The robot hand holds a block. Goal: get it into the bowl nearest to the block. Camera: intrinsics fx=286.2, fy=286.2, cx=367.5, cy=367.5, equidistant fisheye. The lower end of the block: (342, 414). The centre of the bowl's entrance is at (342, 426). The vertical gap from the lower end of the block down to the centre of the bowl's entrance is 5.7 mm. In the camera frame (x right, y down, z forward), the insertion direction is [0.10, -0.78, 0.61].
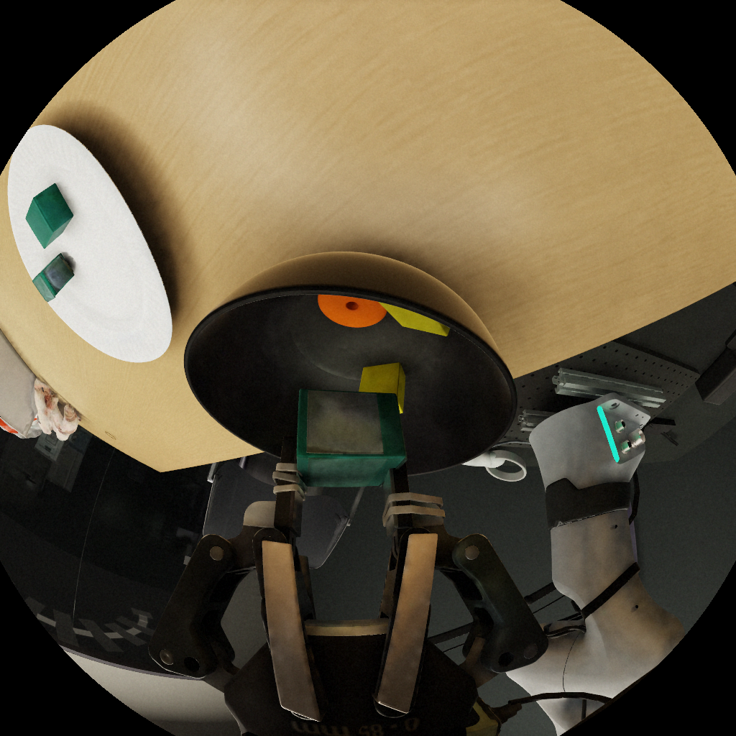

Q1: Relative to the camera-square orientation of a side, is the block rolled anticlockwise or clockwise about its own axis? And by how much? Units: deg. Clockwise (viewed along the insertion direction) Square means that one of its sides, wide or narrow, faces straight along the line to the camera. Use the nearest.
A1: 9 degrees clockwise
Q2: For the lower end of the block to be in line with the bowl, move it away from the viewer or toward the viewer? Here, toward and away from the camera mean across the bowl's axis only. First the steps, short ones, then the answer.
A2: Leading end at (342, 414), bowl at (342, 426)
Gap along the axis ≈ 5.7 mm
Pushed straight in, it lands at (344, 403)
Its miss has a component of 23.1 px toward the viewer
Scale that way ≈ 0.96 px/mm
Offset = 23.1 / 0.96 = 24.1 mm
Answer: Away
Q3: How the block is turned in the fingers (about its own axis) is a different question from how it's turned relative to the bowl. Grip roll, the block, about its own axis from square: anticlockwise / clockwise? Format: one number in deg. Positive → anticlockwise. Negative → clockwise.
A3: -8
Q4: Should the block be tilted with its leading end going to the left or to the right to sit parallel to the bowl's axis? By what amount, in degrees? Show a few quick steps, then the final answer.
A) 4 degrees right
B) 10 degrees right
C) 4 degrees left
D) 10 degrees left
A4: Leading end at (342, 414)
20 mm back along its center line: (344, 458)
If it were straight, that would be at (335, 457)
The difference has a component of 9.1 px to the right
At about 2.51 px/mm, that's 9.1 / 2.51 = 3.6 mm
Its rear end leans asin(3.6 / 20) = 10° that way, so its leading end points to the left
Answer: B
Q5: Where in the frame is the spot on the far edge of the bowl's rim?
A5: (335, 471)
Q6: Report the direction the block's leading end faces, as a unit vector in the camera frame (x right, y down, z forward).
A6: [-0.08, -0.79, 0.61]
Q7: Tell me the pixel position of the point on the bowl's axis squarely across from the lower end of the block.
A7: (341, 436)
